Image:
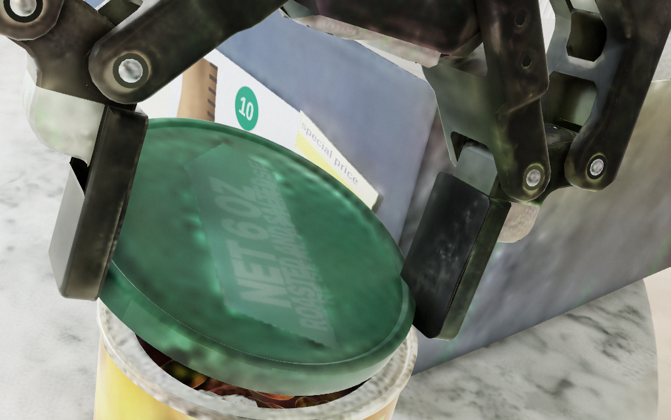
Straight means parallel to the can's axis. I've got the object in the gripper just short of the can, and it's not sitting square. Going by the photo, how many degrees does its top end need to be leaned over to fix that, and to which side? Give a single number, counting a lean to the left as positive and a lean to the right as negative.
15°
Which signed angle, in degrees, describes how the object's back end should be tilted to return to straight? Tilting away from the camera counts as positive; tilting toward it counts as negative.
+4°
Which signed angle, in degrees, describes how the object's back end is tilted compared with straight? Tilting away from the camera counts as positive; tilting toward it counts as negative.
-4°
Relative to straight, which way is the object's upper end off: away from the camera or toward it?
Its upper end is off toward the camera.
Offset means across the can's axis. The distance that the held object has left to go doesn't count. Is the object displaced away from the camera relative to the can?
No
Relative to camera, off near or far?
Near
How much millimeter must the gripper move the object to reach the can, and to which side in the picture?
6.9 mm to the right
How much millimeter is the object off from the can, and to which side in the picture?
6.9 mm to the left
